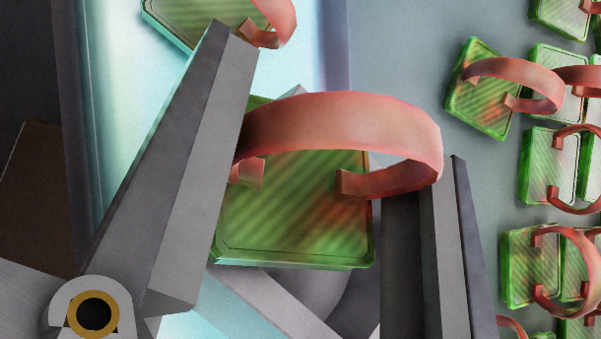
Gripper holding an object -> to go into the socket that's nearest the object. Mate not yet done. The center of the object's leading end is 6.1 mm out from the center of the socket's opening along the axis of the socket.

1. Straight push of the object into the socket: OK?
Not yet. Tilt the object's back end 5° toward the bottom of the picture, pivoting on its leading end. Turn it 34° clockwise, as seen from its back end. Shift the object 18 mm toward the bottom of the picture and 18 mm away from the viewer. Then guide it straight in.
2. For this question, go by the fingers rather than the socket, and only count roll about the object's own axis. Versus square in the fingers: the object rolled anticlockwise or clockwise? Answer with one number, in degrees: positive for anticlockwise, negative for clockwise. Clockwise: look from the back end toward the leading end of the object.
+17
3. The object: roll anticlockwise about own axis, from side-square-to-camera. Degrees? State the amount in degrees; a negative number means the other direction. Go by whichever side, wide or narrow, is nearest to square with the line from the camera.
-34
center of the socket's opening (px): (339, 241)
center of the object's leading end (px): (282, 189)
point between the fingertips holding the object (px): (328, 115)
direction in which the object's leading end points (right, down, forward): [-0.50, 0.30, 0.81]
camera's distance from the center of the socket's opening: 16.2 cm
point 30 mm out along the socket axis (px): (409, 226)
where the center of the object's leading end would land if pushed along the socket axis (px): (270, 193)
